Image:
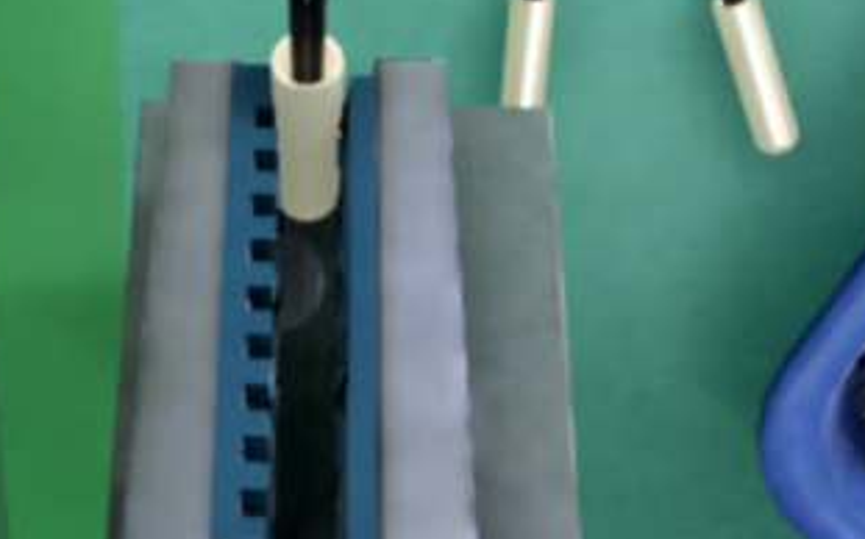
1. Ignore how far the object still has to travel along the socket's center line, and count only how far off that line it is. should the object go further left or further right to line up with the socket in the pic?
further left

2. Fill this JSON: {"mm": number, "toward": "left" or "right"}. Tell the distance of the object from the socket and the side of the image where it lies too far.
{"mm": 3.7, "toward": "right"}

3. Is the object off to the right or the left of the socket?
It's off to the right.

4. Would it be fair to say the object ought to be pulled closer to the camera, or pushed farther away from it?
pulled
